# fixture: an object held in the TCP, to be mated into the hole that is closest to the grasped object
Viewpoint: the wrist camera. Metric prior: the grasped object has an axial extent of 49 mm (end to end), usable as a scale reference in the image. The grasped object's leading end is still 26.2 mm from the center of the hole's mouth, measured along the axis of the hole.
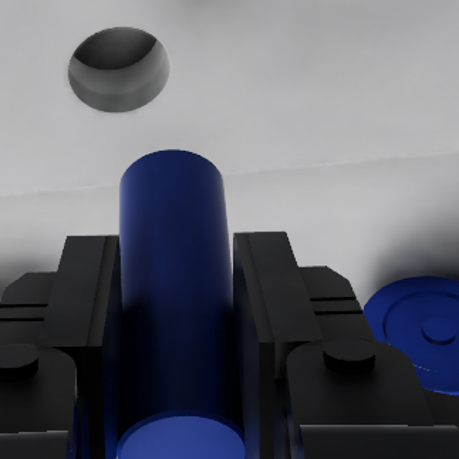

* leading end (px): (171, 187)
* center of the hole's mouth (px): (119, 71)
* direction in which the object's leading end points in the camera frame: [-0.04, -0.61, 0.79]
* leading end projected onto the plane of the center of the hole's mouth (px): (150, 92)

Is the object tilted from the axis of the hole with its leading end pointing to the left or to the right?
right

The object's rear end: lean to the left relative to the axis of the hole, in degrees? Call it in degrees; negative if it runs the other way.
7

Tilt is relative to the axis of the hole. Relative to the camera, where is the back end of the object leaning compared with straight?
Away from the camera

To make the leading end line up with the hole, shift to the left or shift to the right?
left

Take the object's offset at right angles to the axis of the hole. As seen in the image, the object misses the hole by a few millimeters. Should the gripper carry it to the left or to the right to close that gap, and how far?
To the left, 4 mm

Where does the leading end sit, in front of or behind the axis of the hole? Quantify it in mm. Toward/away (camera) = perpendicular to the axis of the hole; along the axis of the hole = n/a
6 mm behind

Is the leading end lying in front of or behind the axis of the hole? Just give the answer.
behind
